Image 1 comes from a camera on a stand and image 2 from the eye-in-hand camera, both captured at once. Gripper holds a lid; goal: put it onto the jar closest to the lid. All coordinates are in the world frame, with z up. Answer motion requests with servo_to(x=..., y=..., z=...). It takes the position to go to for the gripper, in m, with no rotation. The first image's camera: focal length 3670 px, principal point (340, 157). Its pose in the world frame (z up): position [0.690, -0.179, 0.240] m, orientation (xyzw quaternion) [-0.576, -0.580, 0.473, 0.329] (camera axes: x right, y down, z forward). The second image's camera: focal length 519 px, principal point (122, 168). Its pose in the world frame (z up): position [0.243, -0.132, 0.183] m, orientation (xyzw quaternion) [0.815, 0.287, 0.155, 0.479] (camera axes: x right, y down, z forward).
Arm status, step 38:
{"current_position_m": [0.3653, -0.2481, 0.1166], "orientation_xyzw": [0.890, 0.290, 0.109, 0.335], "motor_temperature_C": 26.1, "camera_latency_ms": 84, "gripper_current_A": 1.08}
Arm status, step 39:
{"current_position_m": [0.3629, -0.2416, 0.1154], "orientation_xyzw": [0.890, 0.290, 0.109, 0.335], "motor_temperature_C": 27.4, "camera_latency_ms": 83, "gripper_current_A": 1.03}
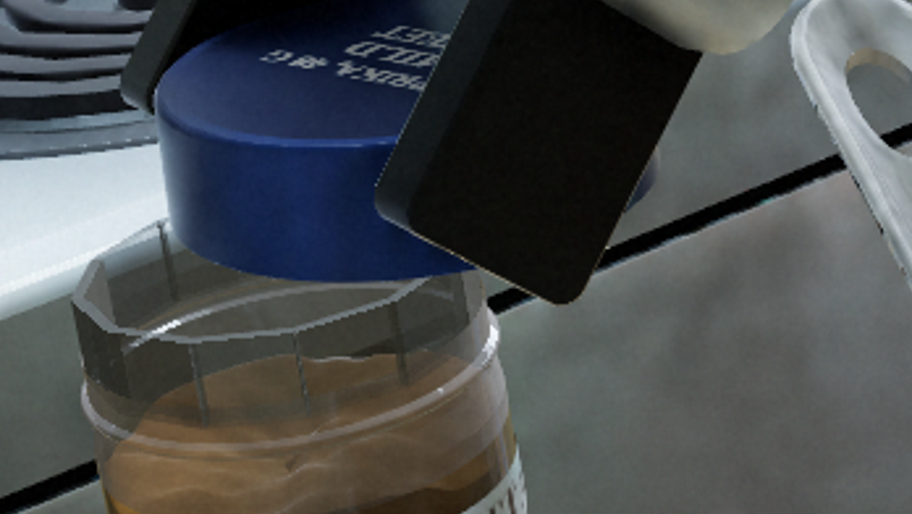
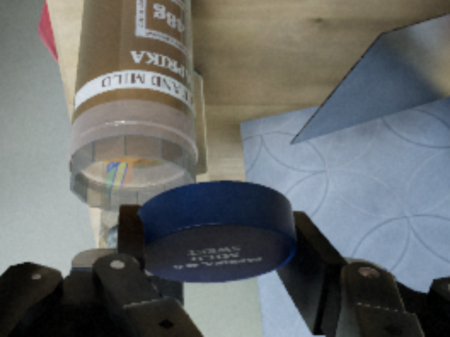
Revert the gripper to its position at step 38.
servo_to(x=0.3653, y=-0.2481, z=0.1166)
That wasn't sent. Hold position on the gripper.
servo_to(x=0.3629, y=-0.2416, z=0.1154)
